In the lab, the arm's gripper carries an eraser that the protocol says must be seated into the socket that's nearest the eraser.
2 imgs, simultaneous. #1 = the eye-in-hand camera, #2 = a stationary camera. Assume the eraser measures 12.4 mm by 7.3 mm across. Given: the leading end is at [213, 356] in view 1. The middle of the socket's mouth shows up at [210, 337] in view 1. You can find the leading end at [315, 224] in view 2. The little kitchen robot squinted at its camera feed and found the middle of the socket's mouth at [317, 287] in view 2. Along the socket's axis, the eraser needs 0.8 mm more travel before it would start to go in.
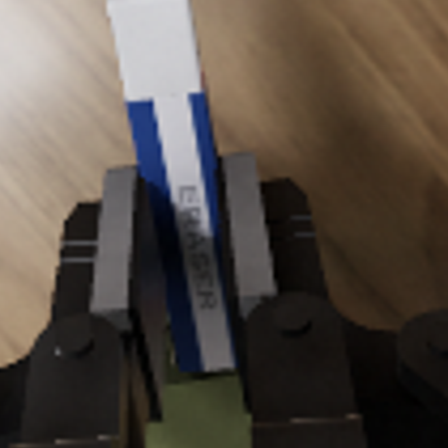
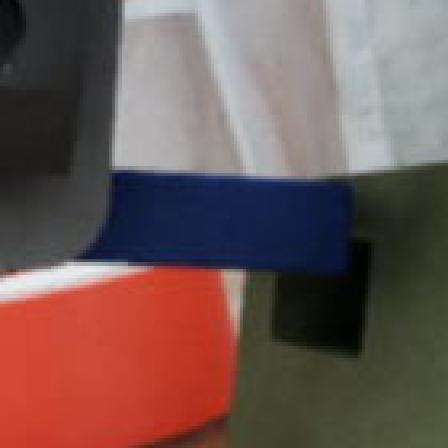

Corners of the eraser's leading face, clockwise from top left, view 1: [179, 345], [247, 339], [249, 368], [179, 374]
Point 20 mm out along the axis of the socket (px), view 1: [196, 260]
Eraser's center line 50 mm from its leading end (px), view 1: [172, 126]
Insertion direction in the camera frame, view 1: [0.18, 0.81, 0.55]
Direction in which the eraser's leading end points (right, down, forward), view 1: [0.18, 0.86, 0.47]
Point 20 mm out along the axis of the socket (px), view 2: [90, 255]
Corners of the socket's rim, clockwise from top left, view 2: [282, 228], [374, 225], [360, 361], [269, 338]
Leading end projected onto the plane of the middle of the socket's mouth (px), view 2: [324, 225]
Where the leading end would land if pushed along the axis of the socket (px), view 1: [214, 359]
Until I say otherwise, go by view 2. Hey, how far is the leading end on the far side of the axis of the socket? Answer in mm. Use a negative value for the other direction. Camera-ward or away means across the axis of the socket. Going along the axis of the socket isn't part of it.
0.3
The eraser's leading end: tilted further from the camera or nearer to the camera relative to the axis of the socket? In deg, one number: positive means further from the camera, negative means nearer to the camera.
0
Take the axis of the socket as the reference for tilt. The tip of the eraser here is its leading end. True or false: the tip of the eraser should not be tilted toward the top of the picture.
True
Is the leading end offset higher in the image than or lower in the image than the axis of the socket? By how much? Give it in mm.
Higher, 5.3 mm
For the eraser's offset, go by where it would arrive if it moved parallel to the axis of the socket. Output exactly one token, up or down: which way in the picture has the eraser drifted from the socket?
up
